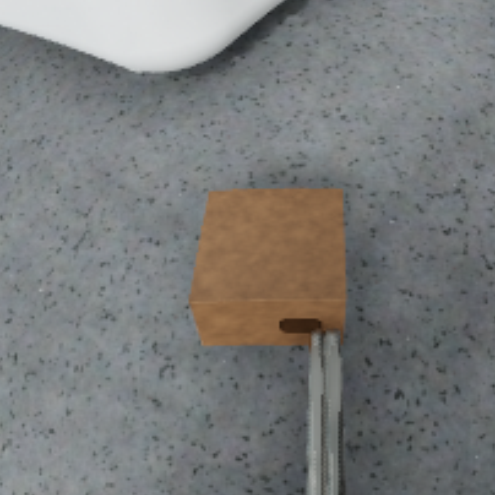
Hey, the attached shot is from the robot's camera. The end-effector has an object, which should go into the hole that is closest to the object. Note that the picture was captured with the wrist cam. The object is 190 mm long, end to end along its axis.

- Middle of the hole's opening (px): (300, 325)
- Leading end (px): (325, 330)
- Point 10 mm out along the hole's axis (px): (299, 354)
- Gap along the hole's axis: 2 mm
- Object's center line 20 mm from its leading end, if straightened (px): (324, 390)
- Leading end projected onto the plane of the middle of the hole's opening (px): (325, 325)
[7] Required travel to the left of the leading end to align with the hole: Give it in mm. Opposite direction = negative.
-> +7
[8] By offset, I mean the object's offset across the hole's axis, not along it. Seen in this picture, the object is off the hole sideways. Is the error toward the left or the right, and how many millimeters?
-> Toward the right, 7 mm
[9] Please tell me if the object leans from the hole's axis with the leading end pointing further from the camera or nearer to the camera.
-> Nearer
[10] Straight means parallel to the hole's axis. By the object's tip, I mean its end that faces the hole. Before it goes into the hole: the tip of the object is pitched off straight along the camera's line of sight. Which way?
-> Toward the lens
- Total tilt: 9°
